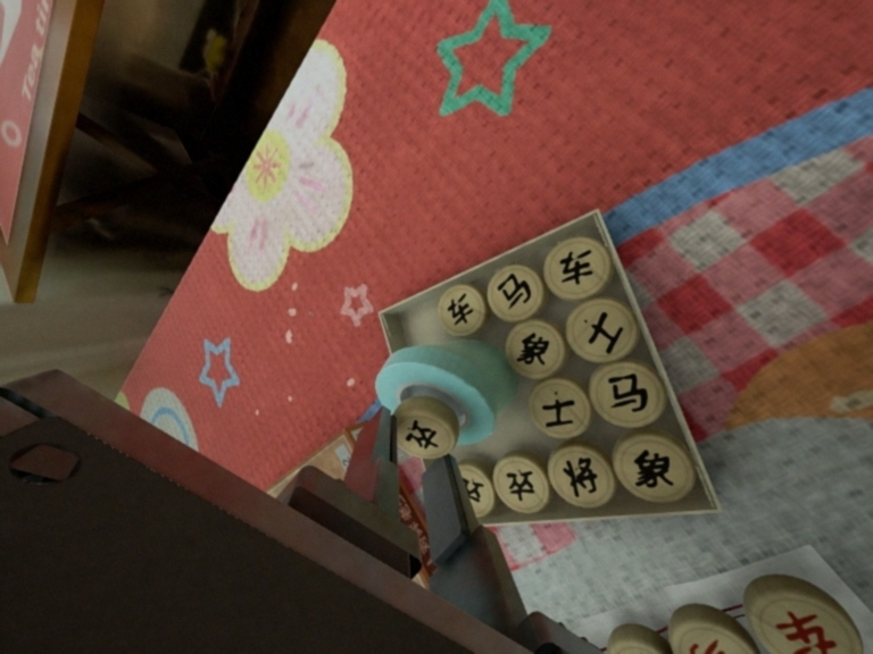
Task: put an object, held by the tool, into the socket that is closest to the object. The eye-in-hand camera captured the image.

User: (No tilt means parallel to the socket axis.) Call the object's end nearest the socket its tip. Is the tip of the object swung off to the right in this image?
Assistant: No.

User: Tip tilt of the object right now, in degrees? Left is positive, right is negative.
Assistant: +6°

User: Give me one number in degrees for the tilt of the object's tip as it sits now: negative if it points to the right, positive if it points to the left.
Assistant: +6°

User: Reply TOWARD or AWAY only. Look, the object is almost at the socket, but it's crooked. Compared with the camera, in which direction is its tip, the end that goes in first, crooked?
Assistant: AWAY

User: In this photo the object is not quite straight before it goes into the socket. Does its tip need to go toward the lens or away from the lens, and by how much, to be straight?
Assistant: Toward the lens, 14°
